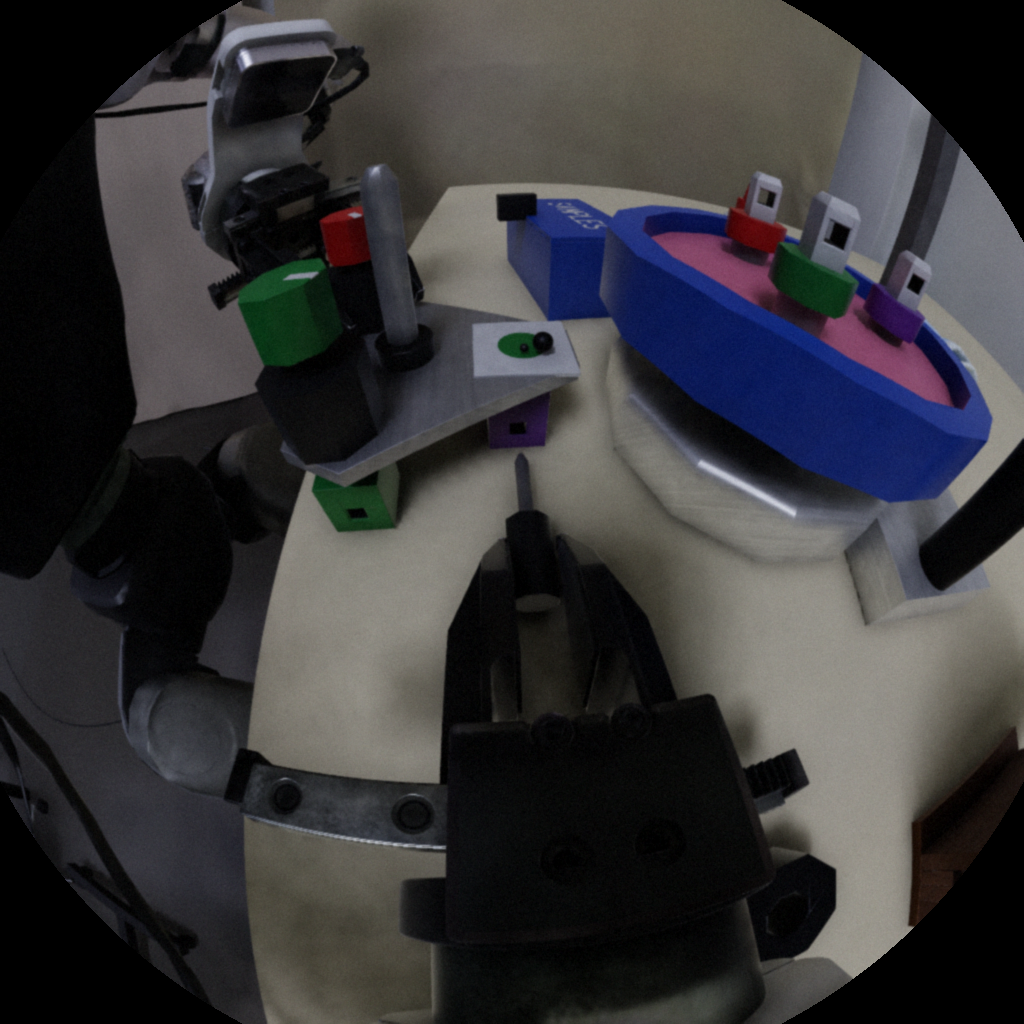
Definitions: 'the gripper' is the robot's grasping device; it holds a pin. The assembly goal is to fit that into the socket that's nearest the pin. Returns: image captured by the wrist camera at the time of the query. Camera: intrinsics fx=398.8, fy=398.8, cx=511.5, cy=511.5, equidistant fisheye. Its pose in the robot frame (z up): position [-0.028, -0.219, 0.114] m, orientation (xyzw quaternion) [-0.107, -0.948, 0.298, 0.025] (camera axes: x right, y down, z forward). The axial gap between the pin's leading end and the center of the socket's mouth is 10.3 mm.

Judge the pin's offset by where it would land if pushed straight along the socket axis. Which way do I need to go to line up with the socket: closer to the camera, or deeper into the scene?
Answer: Closer to the camera.

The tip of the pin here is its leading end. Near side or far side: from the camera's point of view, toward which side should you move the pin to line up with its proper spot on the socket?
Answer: Near side

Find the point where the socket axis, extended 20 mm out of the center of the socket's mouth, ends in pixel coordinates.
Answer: (523, 470)

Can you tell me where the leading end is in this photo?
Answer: (520, 454)

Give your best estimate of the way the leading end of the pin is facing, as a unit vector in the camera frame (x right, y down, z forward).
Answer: [-0.06, -0.83, 0.56]

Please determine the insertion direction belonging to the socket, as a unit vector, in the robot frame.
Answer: [-0.13, -0.99, 0.02]

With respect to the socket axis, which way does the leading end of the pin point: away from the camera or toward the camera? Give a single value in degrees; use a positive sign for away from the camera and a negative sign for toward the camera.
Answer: 1

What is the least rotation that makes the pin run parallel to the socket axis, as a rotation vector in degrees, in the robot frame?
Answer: [-1, 0, 1]

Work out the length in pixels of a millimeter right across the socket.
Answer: 2.7

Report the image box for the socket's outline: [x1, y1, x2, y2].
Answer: [509, 422, 526, 436]

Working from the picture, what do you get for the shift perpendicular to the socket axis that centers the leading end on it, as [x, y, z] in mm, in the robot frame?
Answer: [-0.1, 0.1, 2.5]

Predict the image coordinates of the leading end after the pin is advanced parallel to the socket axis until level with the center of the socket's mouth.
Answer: (517, 434)

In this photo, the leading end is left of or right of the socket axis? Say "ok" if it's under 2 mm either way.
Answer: ok

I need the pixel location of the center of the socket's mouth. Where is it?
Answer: (518, 429)

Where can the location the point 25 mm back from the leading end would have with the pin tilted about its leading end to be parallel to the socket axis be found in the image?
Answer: (528, 511)

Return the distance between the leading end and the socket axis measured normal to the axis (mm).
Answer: 2.5
